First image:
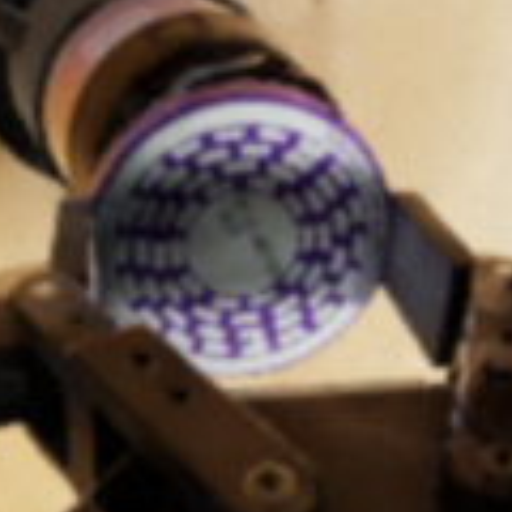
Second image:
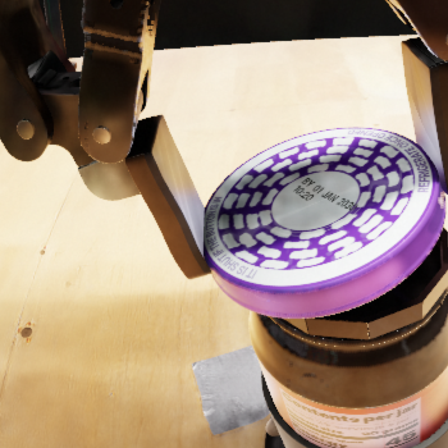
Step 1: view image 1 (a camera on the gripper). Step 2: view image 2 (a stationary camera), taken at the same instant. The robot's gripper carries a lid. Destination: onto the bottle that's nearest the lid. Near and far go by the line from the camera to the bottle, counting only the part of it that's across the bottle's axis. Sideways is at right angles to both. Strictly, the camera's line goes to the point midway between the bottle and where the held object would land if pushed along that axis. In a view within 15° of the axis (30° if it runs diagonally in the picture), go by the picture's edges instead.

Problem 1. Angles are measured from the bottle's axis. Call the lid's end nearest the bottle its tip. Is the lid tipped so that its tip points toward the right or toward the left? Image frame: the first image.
Its tip points toward the right.
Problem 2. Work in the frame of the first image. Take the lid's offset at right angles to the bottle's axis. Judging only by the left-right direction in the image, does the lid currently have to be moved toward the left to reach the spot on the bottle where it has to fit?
No
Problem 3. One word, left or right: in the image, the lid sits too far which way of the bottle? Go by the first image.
left
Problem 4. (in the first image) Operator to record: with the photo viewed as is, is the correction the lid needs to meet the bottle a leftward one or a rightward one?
Rightward
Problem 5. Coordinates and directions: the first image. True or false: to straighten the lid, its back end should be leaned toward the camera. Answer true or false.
false
